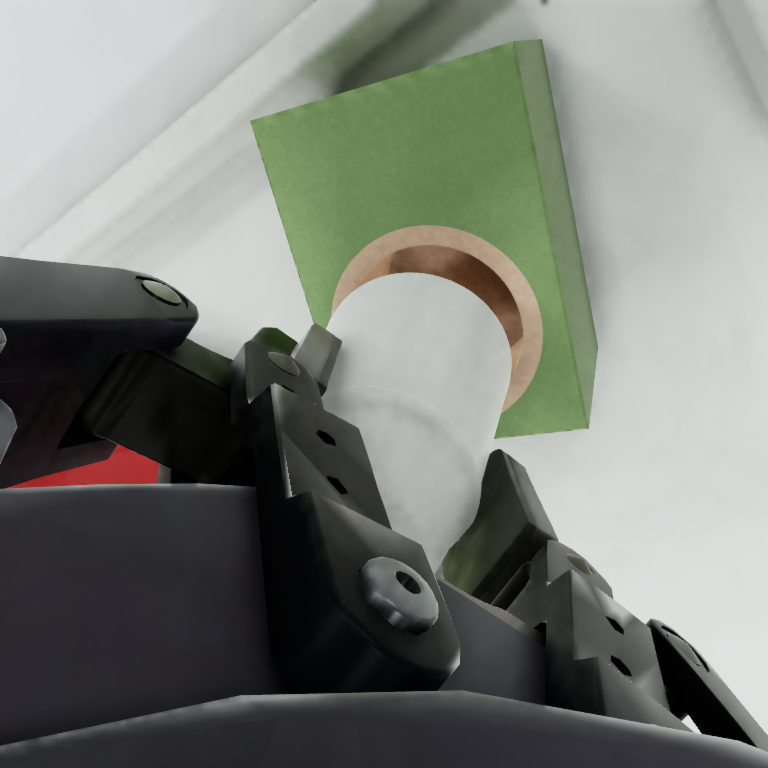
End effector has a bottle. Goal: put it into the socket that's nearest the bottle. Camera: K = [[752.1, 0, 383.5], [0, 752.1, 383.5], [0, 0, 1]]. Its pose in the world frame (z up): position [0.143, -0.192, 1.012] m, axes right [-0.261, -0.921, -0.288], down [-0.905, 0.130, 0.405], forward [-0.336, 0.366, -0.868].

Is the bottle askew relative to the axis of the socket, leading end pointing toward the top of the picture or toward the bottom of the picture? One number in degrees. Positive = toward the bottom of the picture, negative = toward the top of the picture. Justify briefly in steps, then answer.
Leading end at [416, 360]
30 mm back along its center line: [392, 428]
If it were straight, that would be at [379, 415]
The difference has a component of 11.5 px toward the bottom of the picture
At about 4.28 px/mm, that's 11.5 / 4.28 = 2.7 mm
Its tail end leans asin(2.7 / 30) = 5° that way, so its leading end points toward the top of the picture
Answer: -5
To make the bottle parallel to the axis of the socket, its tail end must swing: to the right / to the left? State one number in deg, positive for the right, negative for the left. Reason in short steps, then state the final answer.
Leading end at [416, 360]
30 mm back along its center line: [392, 428]
If it were straight, that would be at [379, 415]
The difference has a component of 12.7 px to the right
At about 4.69 px/mm, that's 12.7 / 4.69 = 2.7 mm
Its tail end leans asin(2.7 / 30) = 5° that way, so its leading end points to the left
Answer: -5
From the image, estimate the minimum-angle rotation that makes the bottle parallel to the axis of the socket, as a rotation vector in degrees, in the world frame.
[-4, 6, 0]
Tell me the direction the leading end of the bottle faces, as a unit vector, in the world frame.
[0.11, 0.06, -0.99]
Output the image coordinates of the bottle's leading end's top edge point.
[416, 271]
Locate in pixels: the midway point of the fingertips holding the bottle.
[392, 425]
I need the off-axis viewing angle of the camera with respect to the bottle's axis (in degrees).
30°
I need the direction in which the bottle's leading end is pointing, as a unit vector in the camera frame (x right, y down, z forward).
[0.20, -0.49, 0.85]
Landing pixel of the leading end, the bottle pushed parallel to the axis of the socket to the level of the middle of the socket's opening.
[433, 334]
